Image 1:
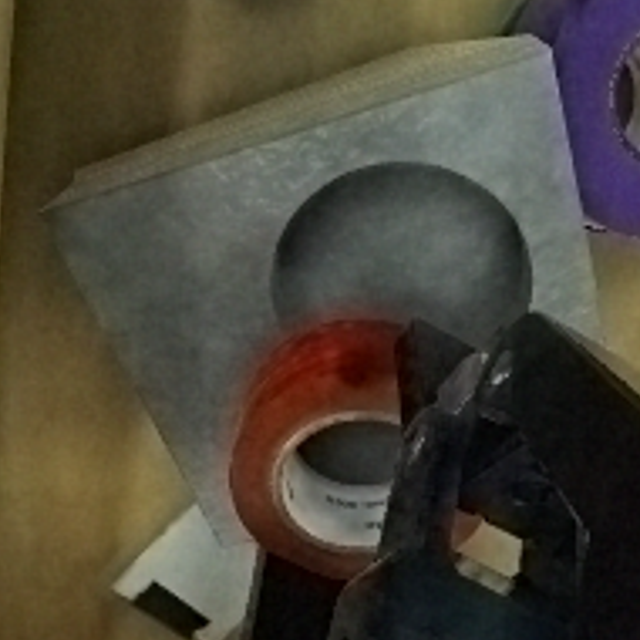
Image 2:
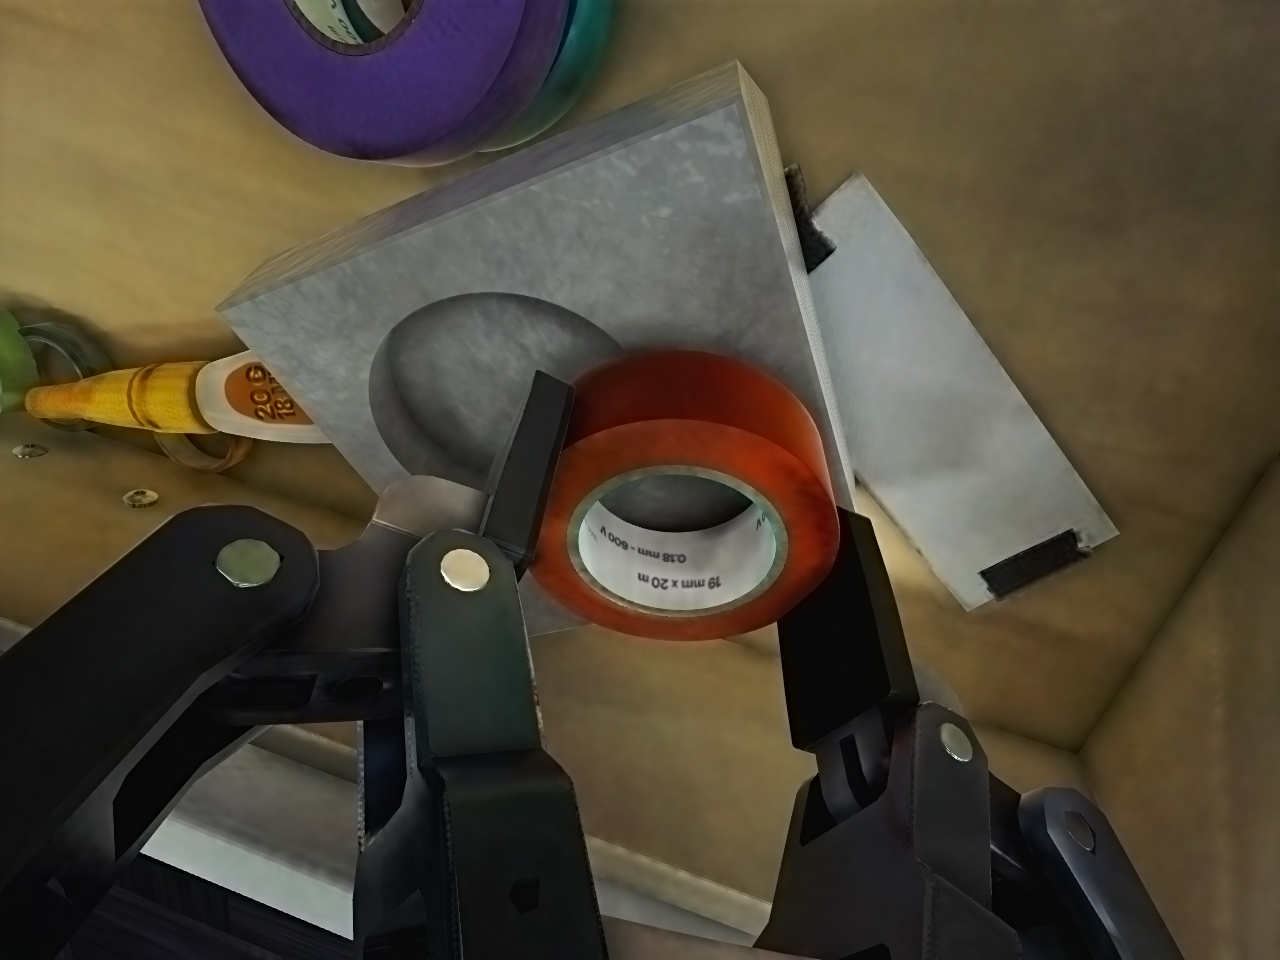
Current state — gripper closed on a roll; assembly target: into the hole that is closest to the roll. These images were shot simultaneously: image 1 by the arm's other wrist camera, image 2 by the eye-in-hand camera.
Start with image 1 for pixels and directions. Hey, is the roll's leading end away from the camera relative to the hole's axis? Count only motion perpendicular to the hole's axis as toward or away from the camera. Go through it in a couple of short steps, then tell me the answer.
Image 1: leading end at (362, 426), hole at (400, 293)
Image 2: leading end at (675, 472), hole at (516, 424)
Let g be the gap along the axis, d the offset away from image 1's camera, and s the offset to the right in image 1
s ≈ -8.0 mm
In image 1 it looks 28.0 mm out along the axis: 0.42 g + 0.9 d + 0.06 s = 28.0
In image 2 it looks -0.7 mm out along the axis: 0.65 g - 0.33 d - 0.69 s = -0.7
Solving: g = 5.3 mm, d = 29.2 mm
Answer: Yes

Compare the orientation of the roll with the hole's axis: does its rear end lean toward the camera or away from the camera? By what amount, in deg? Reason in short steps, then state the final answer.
Leading end at (362, 426)
10 mm back along its center line: (362, 455)
If it were straight, that would be at (361, 454)
The difference has a component of 0.6 px away from the camera
At about 3.97 px/mm, that's 0.6 / 3.97 = 0.2 mm
Its rear end leans asin(0.2 / 10) = 1° that way, so its leading end points toward the camera
Answer: Away, 1 degree

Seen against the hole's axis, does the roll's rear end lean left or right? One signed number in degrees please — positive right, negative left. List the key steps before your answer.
Leading end at (362, 426)
10 mm back along its center line: (362, 455)
If it were straight, that would be at (361, 454)
The difference has a component of 0.2 px right
At about 4.92 px/mm, that's 0.2 / 4.92 = 0.0 mm
Its rear end leans asin(0.0 / 10) = 0° that way
Answer: 0
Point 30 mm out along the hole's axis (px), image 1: (404, 369)
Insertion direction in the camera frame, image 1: [0.01, -0.47, 0.88]
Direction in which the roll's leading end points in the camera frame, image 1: [0.00, -0.49, 0.87]
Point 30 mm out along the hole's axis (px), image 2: (477, 546)
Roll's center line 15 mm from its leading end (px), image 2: (674, 532)
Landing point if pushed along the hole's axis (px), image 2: (676, 453)
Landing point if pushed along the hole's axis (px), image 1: (363, 413)
